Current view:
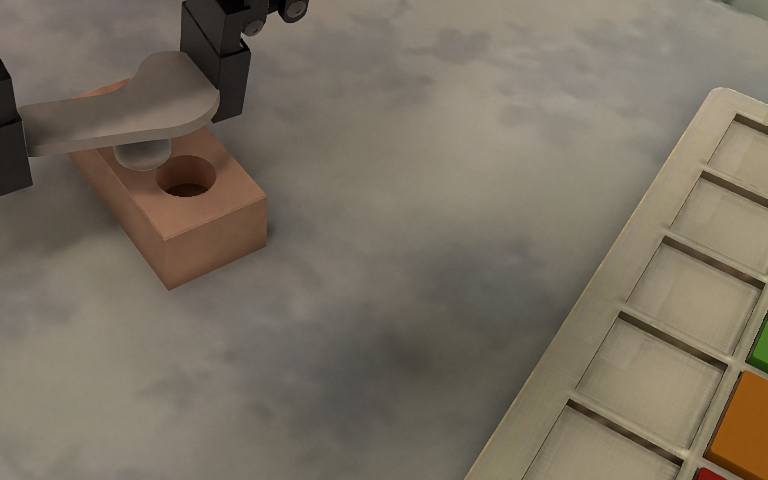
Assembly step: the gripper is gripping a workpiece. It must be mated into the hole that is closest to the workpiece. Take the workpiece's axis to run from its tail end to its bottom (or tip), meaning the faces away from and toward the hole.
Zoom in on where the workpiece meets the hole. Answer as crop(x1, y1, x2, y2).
crop(30, 20, 310, 300)
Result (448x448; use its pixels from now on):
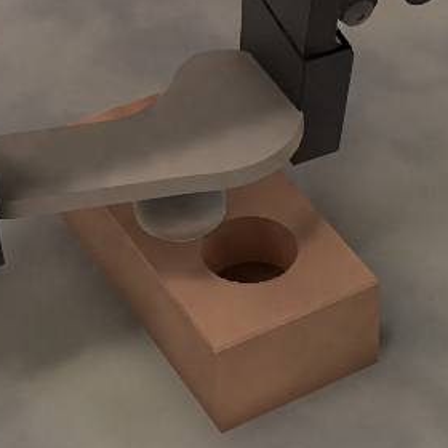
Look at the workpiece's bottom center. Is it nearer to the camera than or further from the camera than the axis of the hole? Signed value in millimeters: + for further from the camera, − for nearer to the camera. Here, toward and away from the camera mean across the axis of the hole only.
-3.0
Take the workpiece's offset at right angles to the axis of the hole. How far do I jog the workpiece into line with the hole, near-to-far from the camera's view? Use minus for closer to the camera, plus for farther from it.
+3.0 mm
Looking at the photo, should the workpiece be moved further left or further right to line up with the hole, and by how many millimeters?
Further right, 9.0 mm
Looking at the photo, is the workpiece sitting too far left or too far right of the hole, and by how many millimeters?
Too far left, 9.0 mm
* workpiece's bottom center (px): [182, 222]
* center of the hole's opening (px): [249, 249]
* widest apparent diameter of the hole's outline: 98 px
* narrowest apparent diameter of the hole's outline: 67 px
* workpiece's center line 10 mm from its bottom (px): [175, 167]
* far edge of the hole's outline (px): [246, 216]
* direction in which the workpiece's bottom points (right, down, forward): [-0.08, 0.68, 0.73]
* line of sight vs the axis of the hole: 46°
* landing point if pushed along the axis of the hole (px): [187, 267]
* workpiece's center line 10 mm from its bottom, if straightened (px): [177, 168]
